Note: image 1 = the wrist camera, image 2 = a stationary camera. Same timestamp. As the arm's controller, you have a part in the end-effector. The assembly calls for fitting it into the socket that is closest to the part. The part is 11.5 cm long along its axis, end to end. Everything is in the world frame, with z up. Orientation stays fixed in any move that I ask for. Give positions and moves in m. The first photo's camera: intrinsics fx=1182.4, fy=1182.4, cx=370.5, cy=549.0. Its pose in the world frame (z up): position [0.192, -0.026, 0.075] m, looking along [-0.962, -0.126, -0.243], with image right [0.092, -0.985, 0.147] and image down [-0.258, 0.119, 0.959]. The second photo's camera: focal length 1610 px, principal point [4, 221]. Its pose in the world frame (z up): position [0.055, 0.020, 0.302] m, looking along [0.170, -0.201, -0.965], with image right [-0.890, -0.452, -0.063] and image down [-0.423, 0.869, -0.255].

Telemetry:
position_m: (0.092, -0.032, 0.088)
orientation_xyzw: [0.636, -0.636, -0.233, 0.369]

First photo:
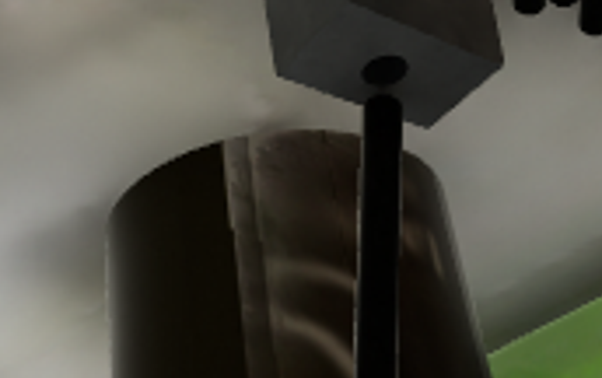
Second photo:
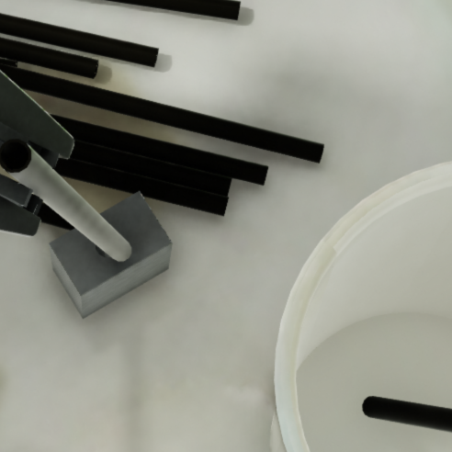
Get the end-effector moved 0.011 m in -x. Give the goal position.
(0.081, -0.032, 0.088)

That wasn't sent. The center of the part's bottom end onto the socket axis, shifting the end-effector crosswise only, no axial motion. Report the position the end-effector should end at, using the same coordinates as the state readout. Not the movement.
(0.095, -0.032, 0.088)
